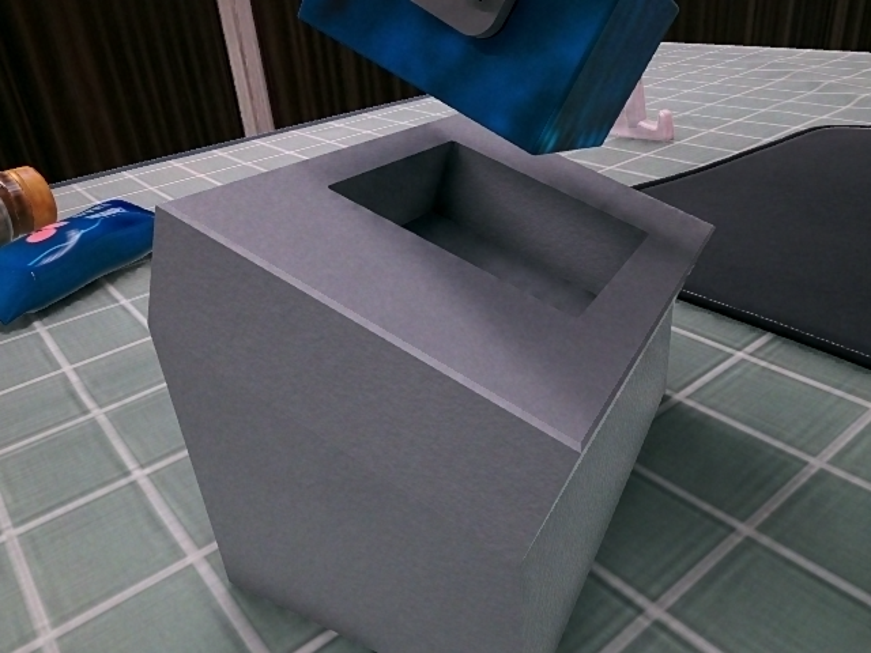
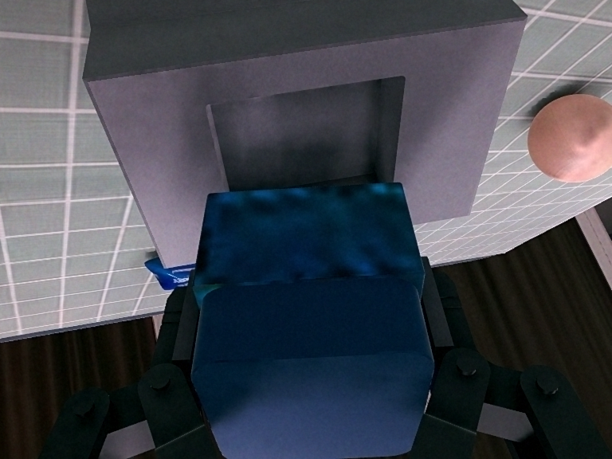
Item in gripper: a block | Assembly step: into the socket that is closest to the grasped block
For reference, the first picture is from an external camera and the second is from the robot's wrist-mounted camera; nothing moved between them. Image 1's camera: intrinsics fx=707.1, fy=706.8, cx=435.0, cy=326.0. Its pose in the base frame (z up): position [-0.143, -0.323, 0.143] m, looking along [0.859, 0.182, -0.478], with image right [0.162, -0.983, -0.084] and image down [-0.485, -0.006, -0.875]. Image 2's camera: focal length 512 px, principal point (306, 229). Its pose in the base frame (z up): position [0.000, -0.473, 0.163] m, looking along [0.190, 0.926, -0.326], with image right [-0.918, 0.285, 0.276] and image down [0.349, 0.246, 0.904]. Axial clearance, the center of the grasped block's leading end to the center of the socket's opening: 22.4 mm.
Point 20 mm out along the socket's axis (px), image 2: (322, 205)
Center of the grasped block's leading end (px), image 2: (309, 254)
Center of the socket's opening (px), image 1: (503, 212)
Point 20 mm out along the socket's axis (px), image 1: (530, 137)
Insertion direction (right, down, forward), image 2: [-0.18, -0.74, 0.65]
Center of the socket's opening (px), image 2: (310, 165)
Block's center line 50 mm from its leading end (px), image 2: (314, 378)
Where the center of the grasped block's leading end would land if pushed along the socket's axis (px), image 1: (440, 171)
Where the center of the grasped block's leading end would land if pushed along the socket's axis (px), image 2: (298, 209)
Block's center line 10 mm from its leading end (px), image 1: (484, 49)
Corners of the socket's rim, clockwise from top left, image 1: (325, 186), (452, 140), (650, 233), (577, 319)
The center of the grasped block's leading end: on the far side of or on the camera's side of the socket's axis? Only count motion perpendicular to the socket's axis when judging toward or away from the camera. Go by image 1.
Far side
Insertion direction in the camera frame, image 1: [-0.27, 0.80, 0.54]
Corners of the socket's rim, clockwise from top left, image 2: (204, 104), (405, 75), (390, 211), (235, 237)
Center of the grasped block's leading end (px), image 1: (465, 89)
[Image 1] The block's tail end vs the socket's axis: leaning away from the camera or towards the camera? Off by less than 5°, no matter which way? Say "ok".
Away
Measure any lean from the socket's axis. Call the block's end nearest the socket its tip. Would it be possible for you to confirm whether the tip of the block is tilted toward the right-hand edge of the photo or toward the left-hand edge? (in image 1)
It is tilted toward the left-hand edge.
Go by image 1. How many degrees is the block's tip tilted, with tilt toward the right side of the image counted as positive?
-8°
